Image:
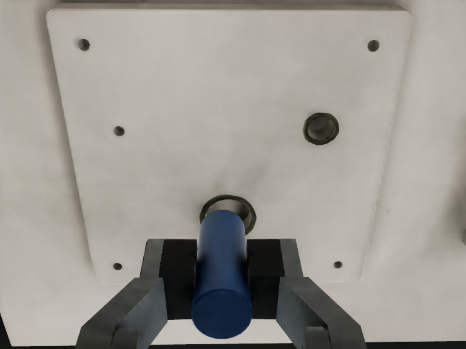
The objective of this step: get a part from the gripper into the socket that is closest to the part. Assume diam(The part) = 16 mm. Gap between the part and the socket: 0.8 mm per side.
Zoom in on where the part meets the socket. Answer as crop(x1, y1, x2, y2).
crop(110, 119, 340, 349)
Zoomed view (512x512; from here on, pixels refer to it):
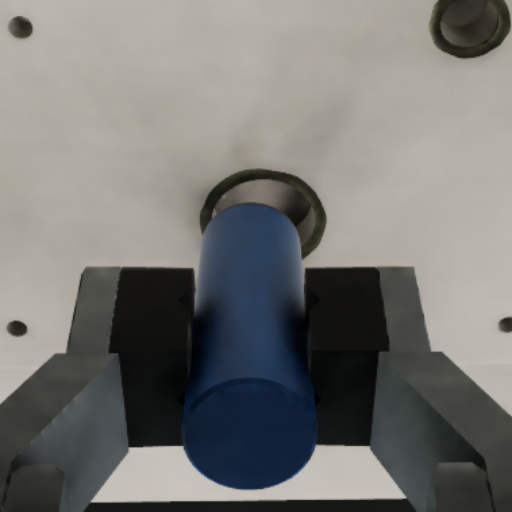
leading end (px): (250, 245)
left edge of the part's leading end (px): (201, 246)
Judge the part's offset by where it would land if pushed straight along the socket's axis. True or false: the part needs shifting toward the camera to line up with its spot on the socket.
False
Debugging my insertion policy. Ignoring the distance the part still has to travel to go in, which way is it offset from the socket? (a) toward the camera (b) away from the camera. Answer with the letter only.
a
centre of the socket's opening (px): (263, 222)
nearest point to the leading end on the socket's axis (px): (264, 262)
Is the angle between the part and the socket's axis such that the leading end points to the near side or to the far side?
far side
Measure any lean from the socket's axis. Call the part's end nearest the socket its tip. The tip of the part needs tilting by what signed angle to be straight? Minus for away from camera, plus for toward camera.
+10°
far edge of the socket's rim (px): (263, 264)
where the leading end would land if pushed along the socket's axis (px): (250, 206)
